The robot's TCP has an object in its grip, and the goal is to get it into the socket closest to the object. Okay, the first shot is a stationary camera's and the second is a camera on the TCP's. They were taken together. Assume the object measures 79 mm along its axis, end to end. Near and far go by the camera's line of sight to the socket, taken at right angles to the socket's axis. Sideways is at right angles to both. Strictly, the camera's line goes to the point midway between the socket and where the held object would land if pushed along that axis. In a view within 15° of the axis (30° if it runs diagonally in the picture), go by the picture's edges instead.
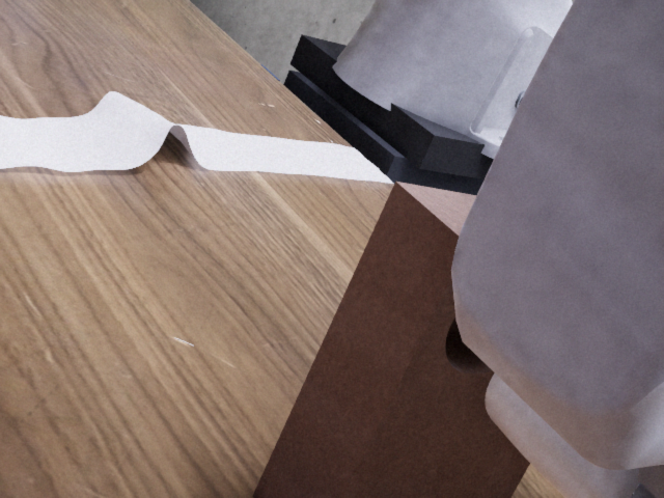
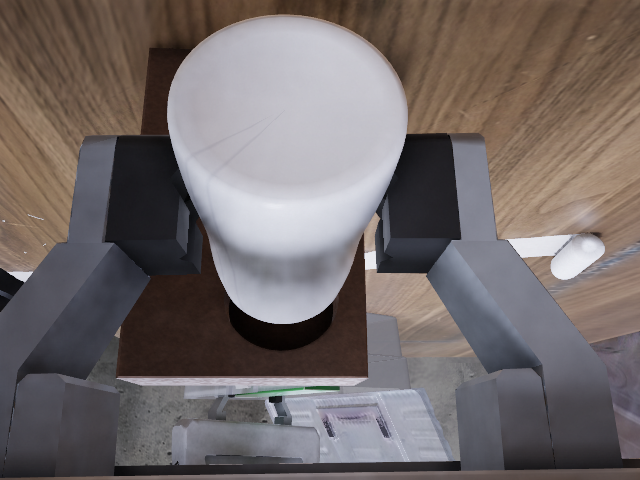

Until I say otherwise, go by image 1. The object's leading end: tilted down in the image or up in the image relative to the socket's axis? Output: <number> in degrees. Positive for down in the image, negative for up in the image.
-0.6
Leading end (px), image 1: (533, 377)
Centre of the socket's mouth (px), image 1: (496, 326)
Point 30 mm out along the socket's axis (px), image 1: (572, 396)
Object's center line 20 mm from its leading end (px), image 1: (585, 429)
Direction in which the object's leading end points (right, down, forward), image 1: [-0.49, -0.52, 0.70]
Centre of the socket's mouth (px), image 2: (281, 297)
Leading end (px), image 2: (283, 269)
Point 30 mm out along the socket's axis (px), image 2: (282, 270)
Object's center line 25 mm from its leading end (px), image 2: (284, 238)
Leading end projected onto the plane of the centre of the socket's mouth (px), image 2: (282, 285)
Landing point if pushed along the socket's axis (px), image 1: (490, 337)
